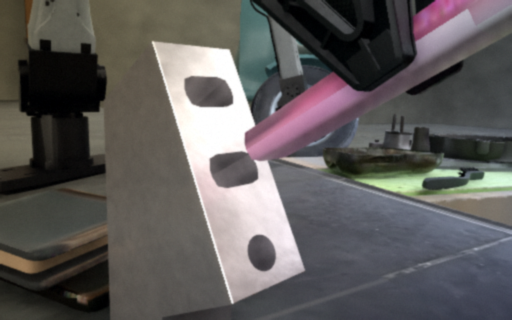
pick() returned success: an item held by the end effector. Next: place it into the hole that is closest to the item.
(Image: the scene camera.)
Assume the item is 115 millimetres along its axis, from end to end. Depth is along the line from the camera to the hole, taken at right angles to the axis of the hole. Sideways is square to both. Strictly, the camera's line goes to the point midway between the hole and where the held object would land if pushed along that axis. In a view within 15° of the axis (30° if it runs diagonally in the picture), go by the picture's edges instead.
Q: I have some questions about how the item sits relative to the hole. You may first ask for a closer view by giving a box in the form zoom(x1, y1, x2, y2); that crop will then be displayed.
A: zoom(170, 0, 480, 310)
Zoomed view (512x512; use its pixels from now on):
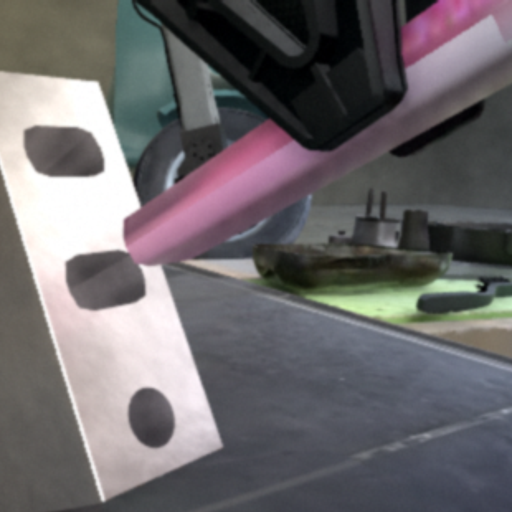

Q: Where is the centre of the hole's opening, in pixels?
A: [107, 279]

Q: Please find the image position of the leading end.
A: [162, 237]

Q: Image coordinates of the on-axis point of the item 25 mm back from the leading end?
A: [248, 186]

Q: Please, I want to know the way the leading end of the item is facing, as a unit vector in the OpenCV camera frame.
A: [-0.58, 0.33, 0.75]

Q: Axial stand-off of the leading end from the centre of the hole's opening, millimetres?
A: 17.7 mm

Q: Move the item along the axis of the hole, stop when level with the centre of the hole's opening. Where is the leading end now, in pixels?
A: [110, 267]

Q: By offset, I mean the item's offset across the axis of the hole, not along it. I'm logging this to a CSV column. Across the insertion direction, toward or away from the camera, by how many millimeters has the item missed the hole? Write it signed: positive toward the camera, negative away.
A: -2.6

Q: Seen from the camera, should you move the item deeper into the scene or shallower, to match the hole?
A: Shallower

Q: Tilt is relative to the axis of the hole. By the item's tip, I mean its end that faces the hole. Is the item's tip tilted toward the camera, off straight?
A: No.

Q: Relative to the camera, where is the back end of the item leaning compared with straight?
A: Toward the camera
